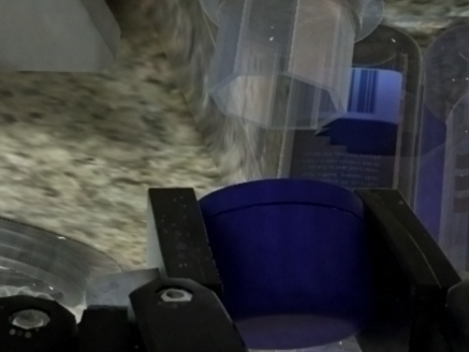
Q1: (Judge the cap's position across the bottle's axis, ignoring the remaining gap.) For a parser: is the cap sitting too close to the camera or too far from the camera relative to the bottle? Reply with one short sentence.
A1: It is too far from the camera.
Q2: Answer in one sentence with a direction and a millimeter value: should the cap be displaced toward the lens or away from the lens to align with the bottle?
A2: It should be displaced 3 mm toward the lens.
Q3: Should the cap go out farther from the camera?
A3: No
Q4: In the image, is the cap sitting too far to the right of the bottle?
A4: Yes
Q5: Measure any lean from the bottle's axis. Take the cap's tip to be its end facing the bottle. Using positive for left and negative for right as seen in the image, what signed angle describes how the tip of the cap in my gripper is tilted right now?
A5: 11°
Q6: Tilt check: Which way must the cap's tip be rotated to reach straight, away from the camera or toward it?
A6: The tip must be rotated 2° toward the camera.
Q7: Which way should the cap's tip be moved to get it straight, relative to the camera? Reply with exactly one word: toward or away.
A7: toward
